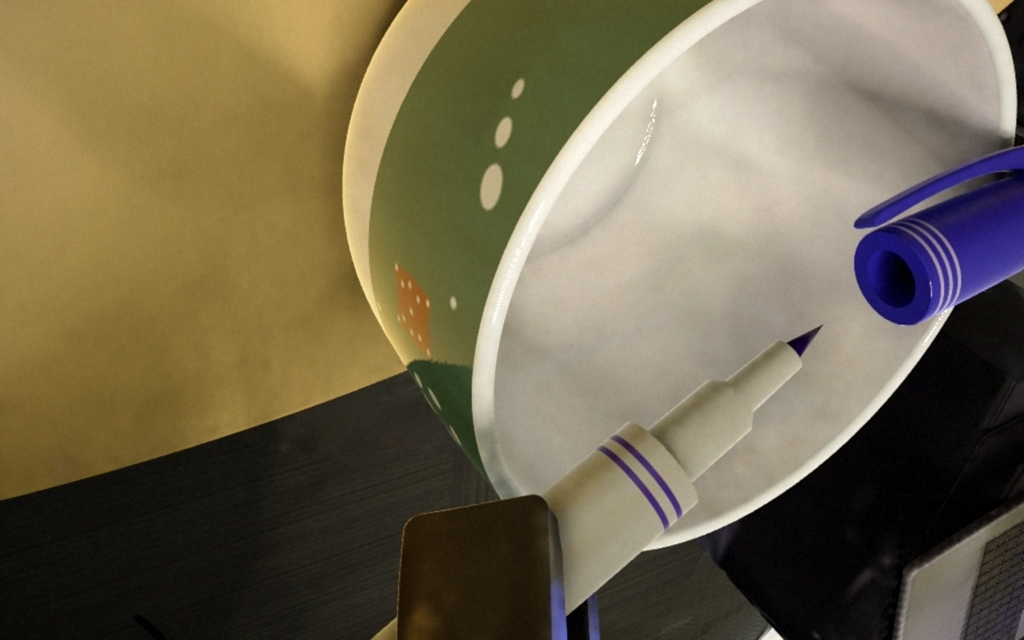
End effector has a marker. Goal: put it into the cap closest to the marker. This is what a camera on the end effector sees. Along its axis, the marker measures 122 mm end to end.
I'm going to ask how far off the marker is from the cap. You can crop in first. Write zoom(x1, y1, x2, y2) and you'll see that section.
zoom(614, 70, 1024, 480)
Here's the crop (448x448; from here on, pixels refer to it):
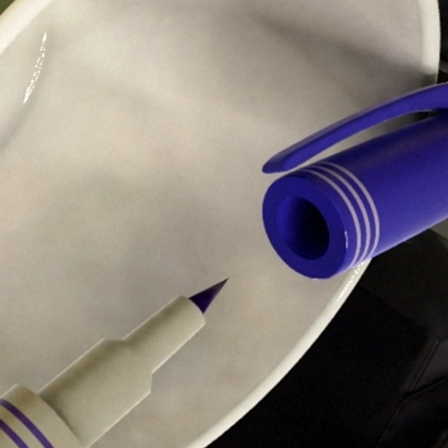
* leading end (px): [229, 277]
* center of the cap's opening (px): [302, 228]
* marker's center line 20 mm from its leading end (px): [130, 362]
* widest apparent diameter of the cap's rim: 69 px
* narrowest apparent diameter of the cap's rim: 46 px
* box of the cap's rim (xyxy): [276, 196, 329, 259]
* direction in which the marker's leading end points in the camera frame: [0.77, -0.60, 0.19]
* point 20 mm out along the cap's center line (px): [205, 272]

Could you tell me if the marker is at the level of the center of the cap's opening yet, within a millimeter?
no
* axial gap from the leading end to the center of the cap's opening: 2.3 cm
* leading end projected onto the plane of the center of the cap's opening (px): [344, 223]
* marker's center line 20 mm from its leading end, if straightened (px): [119, 328]

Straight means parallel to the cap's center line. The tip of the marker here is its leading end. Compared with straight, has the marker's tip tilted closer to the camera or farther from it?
Closer to the camera.

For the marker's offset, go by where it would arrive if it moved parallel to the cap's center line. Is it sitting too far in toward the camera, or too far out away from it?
Too far in toward the camera

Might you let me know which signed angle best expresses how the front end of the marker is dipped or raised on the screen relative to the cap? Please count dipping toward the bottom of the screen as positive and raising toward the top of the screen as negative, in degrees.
-14.2°

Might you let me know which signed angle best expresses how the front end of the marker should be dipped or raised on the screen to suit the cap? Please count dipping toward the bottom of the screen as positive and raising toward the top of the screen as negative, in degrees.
+14.2°
